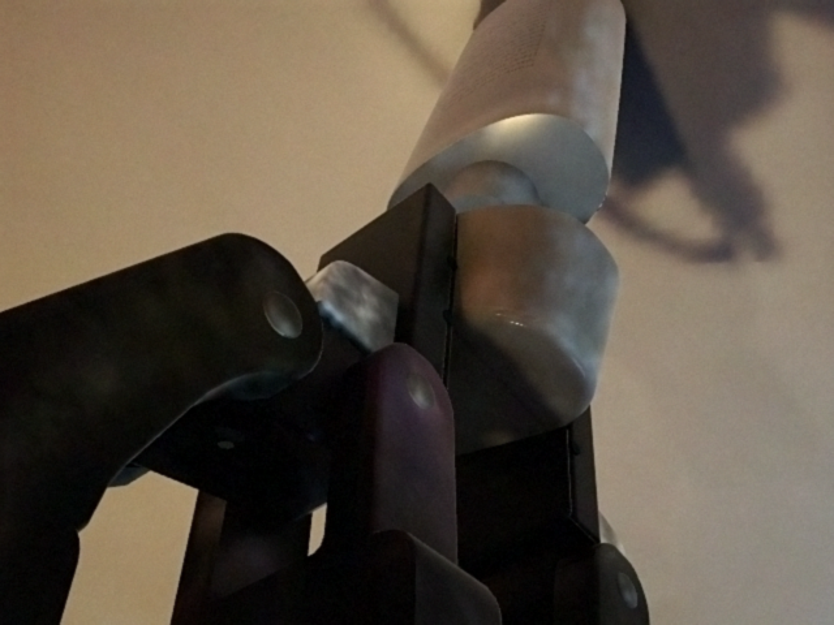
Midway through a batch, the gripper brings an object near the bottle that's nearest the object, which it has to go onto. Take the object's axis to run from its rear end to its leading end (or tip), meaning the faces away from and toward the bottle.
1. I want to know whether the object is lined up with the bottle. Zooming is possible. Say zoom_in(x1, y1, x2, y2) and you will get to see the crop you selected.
zoom_in(280, 90, 720, 530)
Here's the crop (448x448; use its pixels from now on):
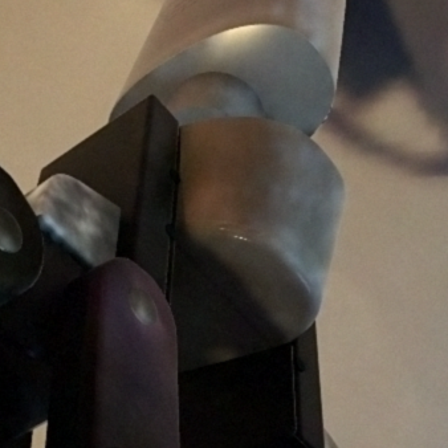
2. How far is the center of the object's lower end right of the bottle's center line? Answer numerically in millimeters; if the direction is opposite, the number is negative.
2
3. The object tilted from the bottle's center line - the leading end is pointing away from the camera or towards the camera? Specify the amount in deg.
towards, 13.4 degrees
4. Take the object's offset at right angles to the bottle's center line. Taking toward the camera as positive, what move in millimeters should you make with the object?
-7 mm
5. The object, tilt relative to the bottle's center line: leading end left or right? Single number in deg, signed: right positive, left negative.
2.6
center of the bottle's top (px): x=203, y=153
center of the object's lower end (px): x=199, y=204
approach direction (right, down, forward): [0.20, -0.56, 0.80]
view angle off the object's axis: 47.6 degrees
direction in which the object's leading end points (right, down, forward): [0.29, -0.71, 0.64]
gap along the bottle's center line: 25 mm
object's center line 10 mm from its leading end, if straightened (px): x=188, y=243
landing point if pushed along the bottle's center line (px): x=222, y=124
